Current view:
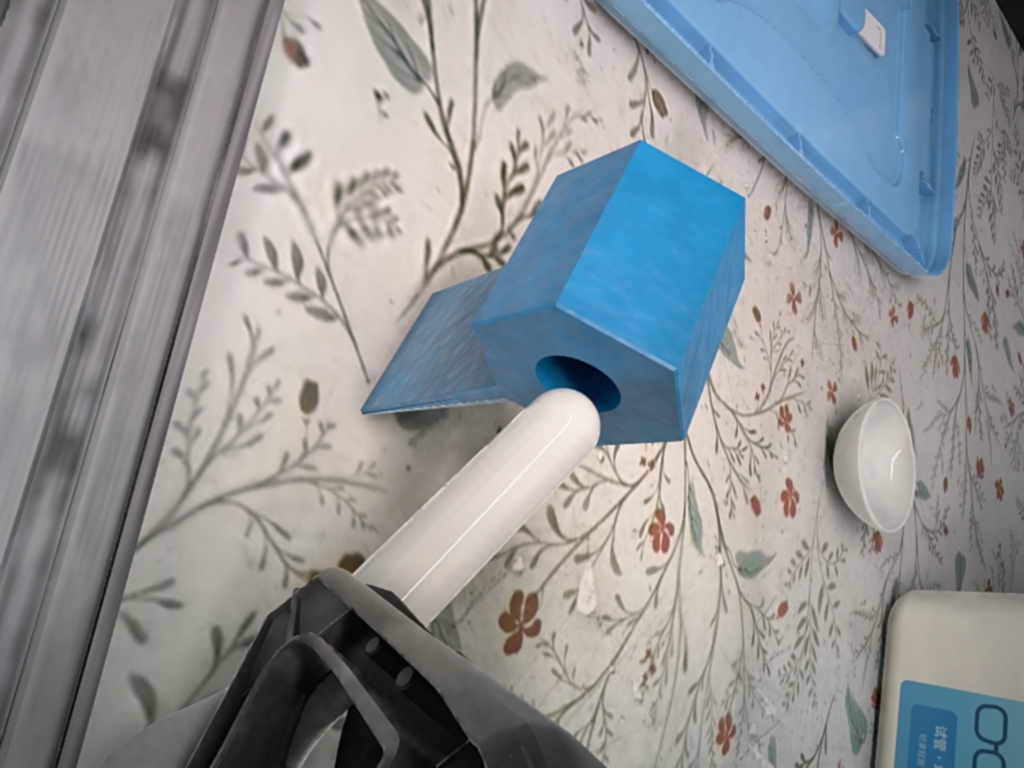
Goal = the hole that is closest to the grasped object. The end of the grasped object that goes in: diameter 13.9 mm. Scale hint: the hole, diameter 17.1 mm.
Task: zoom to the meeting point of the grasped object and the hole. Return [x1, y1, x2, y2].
[380, 190, 830, 640]
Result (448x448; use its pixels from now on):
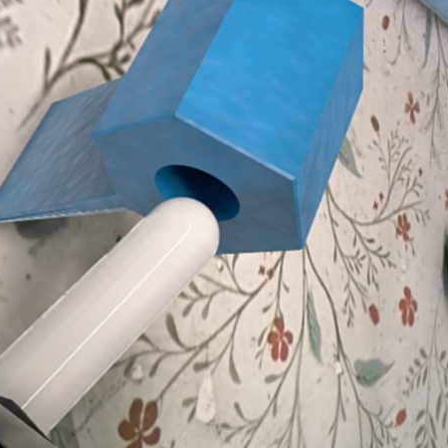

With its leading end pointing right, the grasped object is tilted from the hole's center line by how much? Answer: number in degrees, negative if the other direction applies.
19

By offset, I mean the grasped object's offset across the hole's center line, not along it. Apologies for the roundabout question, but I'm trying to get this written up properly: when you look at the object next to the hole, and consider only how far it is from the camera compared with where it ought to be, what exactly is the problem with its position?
It's too close to the camera

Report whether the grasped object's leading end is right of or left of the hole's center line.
Right

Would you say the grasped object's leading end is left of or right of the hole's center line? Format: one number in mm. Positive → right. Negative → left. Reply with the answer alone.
3

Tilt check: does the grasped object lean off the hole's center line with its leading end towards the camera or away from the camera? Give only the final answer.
Towards

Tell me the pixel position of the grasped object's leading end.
(207, 209)

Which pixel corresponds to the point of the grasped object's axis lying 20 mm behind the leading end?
(126, 290)

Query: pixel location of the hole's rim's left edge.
(155, 174)

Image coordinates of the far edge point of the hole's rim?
(187, 213)

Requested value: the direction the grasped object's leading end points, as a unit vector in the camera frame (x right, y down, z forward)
[0.70, -0.68, 0.22]

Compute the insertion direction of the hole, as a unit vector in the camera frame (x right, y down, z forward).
[0.41, -0.79, 0.46]

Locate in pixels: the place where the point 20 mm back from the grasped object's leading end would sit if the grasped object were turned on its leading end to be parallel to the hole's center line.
(162, 307)

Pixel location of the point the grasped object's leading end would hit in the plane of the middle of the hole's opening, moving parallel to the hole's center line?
(220, 180)
